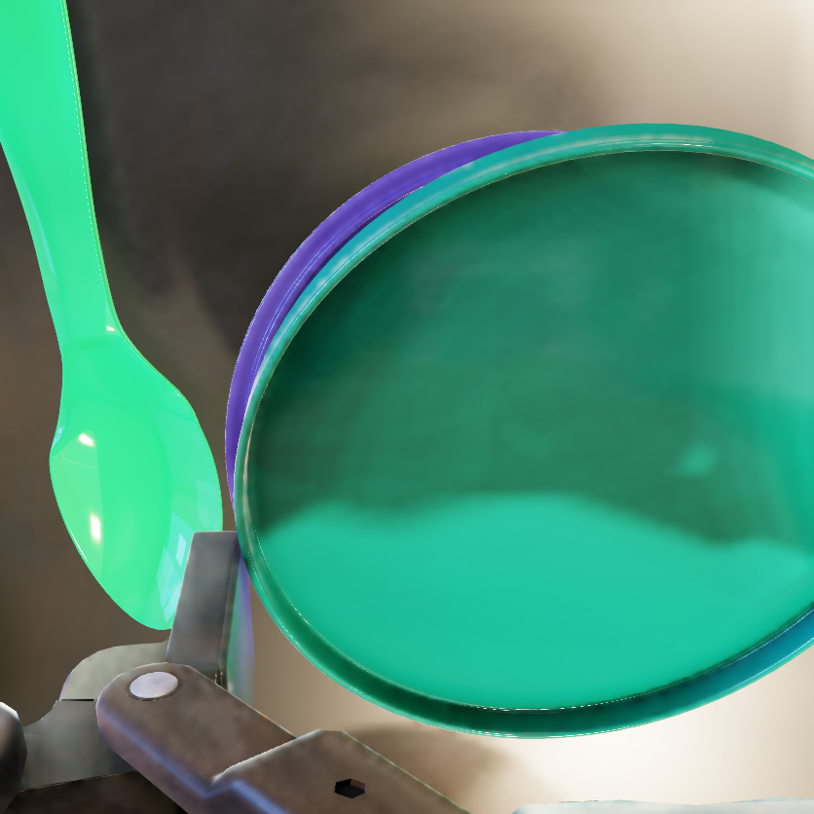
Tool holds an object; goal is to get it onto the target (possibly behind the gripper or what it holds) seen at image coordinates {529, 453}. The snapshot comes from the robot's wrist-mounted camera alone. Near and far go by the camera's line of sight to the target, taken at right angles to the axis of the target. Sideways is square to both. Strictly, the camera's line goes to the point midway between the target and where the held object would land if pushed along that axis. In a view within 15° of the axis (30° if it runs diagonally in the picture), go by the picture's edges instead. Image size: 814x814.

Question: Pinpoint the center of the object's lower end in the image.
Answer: (579, 460)
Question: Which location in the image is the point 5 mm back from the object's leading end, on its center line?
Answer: (587, 482)
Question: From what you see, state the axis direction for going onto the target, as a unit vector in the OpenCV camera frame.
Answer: [0.03, -0.30, 0.95]
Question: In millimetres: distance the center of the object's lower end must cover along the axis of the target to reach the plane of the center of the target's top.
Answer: 17 mm
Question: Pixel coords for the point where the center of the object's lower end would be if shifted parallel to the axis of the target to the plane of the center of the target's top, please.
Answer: (557, 428)
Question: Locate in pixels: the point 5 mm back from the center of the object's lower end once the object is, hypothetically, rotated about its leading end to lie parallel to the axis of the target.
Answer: (587, 471)
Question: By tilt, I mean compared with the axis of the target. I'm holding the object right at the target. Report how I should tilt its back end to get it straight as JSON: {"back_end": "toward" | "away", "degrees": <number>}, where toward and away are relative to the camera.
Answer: {"back_end": "toward", "degrees": 16}
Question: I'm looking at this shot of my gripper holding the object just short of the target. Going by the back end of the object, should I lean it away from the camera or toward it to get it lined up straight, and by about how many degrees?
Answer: Toward the camera, 16°
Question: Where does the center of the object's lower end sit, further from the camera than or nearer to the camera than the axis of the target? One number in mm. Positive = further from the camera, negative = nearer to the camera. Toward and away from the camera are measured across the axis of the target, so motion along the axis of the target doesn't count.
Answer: -1
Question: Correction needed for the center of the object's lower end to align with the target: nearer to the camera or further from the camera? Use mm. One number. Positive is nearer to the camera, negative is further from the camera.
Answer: -1
